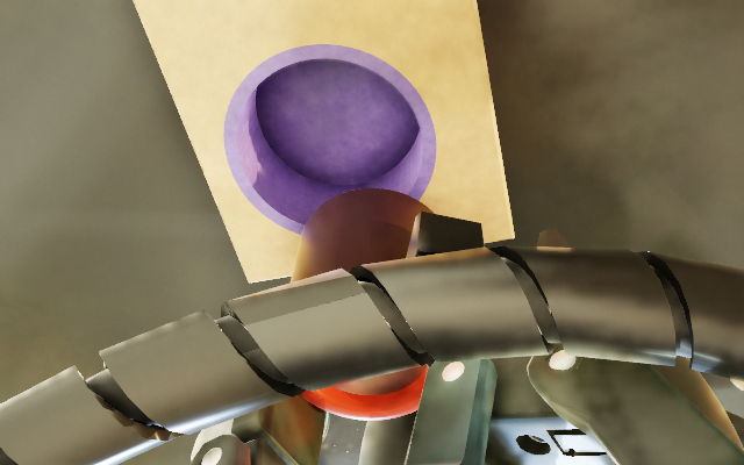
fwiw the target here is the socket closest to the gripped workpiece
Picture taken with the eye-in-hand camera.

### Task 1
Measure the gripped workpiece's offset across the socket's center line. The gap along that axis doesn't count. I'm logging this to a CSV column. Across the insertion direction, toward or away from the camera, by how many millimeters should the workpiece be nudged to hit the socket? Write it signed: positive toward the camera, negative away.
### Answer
27
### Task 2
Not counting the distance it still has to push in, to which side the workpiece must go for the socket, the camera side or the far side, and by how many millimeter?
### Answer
To the camera side, 27 mm.
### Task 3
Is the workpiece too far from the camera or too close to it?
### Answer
Too far from the camera, by 27 mm.
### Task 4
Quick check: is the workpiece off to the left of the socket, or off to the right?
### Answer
It's off to the right.
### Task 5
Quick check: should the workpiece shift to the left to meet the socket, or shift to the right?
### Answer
It should shift to the left.
